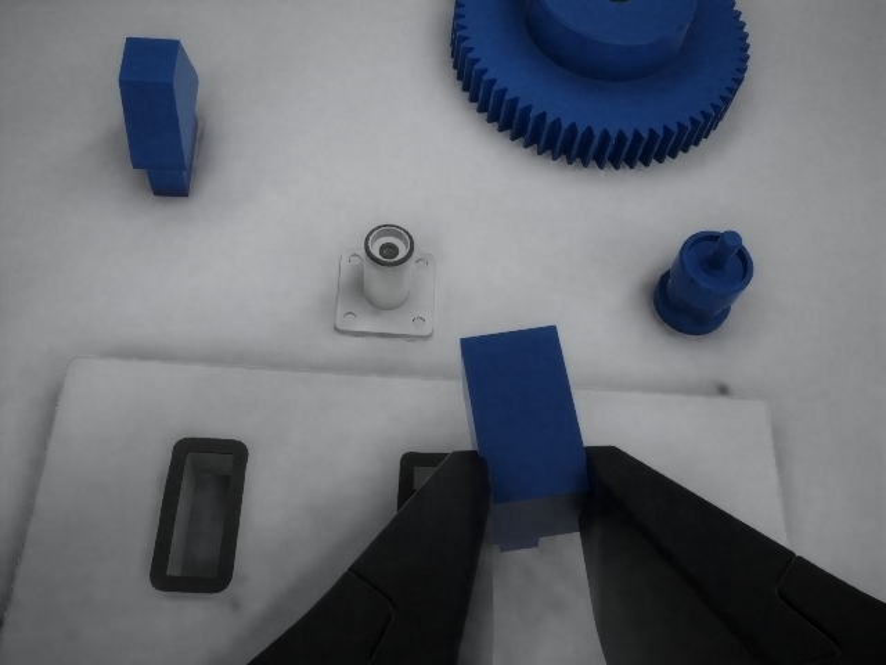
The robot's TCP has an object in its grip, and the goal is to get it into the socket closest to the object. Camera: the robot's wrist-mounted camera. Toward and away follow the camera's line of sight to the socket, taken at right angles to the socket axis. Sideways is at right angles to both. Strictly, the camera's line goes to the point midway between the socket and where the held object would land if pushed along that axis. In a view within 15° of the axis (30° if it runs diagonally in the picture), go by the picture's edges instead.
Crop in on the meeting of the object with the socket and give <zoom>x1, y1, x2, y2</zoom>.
<zoom>360, 370, 630, 640</zoom>
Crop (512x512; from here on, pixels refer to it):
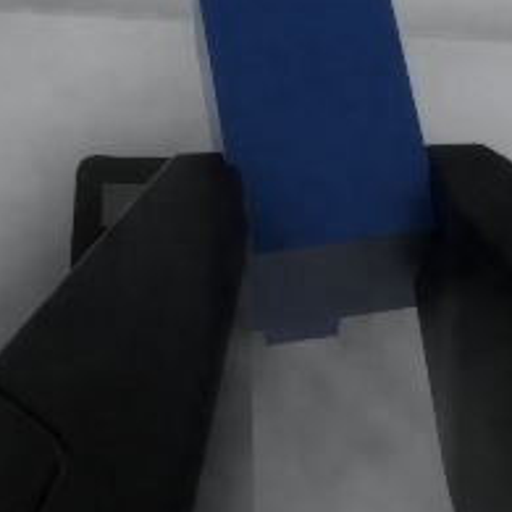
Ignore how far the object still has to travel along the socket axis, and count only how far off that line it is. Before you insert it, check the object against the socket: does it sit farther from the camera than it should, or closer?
Farther
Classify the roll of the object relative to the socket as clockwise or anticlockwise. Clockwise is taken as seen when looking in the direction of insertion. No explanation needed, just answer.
Anticlockwise
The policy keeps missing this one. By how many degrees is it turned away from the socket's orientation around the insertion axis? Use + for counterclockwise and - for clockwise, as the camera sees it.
8°
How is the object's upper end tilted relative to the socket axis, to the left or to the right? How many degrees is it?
7 deg left
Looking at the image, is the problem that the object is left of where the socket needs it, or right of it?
It's right of it.
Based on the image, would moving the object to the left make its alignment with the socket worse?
No
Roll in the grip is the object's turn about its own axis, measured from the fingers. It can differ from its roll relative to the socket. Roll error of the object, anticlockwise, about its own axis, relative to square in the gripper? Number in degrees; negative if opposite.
6
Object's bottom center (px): [297, 221]
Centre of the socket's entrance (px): [158, 292]
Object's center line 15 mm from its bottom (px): [304, 149]
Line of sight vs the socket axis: 17 deg
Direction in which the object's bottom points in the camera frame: [0.04, 0.47, 0.88]
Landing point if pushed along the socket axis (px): [272, 273]
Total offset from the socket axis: 10 mm
